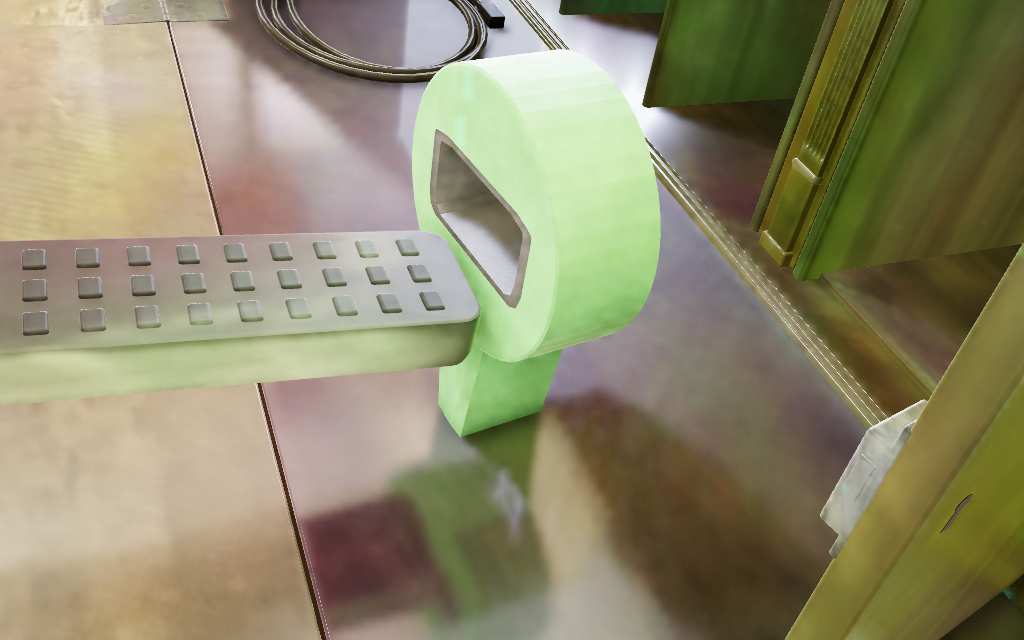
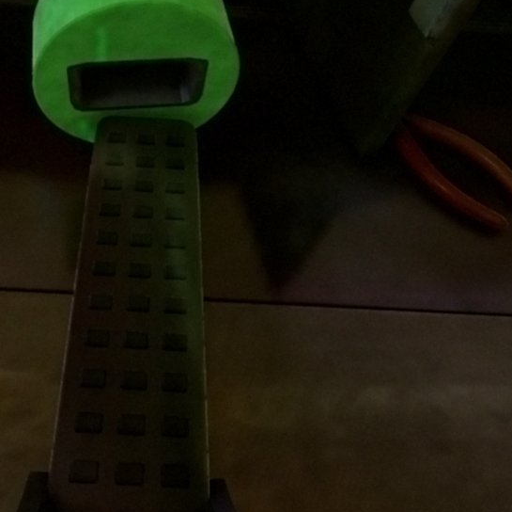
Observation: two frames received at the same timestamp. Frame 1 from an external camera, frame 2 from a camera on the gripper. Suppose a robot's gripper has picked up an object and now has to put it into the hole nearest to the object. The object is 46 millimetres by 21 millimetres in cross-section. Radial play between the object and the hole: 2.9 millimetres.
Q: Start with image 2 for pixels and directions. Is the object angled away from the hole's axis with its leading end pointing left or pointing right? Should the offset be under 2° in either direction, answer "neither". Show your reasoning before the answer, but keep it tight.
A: Leading end at (146,130)
50 mm back along its center line: (141,217)
If it were straight, that would be at (159,223)
The difference has a component of 16.3 px left
At about 2.39 px/mm, that's 16.3 / 2.39 = 6.8 mm
Its back end leans asin(6.8 / 50) = 8° that way, so its leading end points right
=> Right
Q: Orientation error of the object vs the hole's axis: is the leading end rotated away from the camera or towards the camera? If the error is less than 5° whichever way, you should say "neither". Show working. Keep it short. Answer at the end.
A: Leading end at (146,130)
50 mm back along its center line: (141,217)
If it were straight, that would be at (159,223)
The difference has a component of 6.6 px towards the camera
At about 1.14 px/mm, that's 6.6 / 1.14 = 5.8 mm
Its back end leans asin(5.8 / 50) = 7° that way, so its leading end points away from the camera
=> Away
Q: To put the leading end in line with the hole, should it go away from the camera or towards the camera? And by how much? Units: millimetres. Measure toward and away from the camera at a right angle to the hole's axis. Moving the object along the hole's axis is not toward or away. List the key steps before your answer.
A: Image 2: leading end at (146,130), hole at (137,85)
Image 1: leading end at (459,295), hole at (475,216)
Let g be the gap along the axis, d the offset away from image 2's camera, and s the offset to the right in image 2
s ≈ 0.9 mm
In image 2 it looks 21.3 mm out along the axis: 0.74 g + 0.68 d = 21.3
In image 1 it looks 22.9 mm across the axis (down is positive): 0.85 d + 0.53 s = 22.9
Solving: g = 4.5 mm, d = 26.4 mm
=> Towards, 26.4 mm
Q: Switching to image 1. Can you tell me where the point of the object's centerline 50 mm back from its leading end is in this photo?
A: (299,304)
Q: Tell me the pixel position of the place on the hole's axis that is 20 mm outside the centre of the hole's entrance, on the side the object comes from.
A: (415,229)
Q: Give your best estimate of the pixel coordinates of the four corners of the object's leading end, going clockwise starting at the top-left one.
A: (445,234), (486,312), (473,359), (435,279)
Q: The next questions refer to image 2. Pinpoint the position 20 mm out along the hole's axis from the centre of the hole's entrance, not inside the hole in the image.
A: (142,120)
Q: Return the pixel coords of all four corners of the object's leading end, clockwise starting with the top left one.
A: (104,113), (189,118), (185,145), (105,141)
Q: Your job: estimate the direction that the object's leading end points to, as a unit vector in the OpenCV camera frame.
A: [0.03, -0.76, 0.65]
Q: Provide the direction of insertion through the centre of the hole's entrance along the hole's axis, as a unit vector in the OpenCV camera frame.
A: [-0.12, -0.82, 0.57]
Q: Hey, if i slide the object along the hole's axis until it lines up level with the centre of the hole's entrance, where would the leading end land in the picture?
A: (145,122)
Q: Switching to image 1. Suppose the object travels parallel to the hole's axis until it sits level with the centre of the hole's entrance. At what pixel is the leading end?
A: (472,292)
